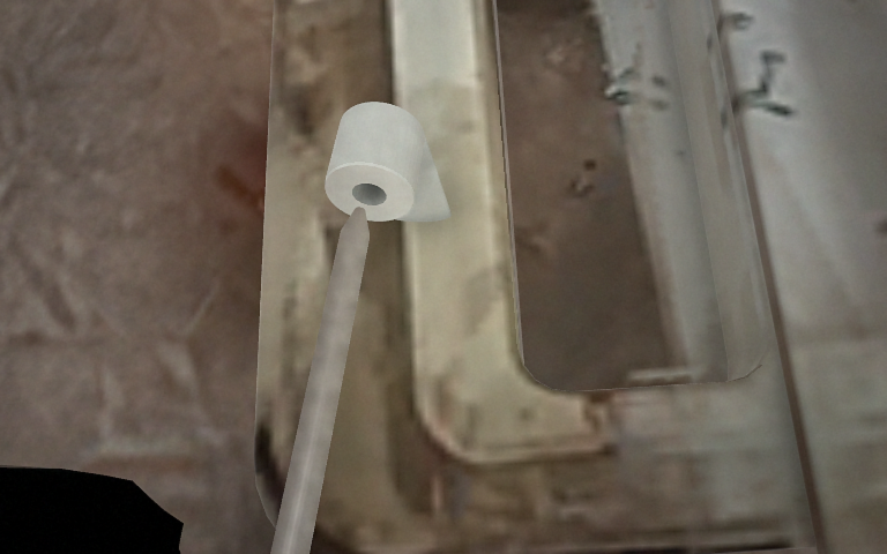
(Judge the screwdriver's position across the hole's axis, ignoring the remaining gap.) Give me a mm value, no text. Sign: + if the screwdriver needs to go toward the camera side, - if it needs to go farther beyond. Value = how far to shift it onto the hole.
-8.8
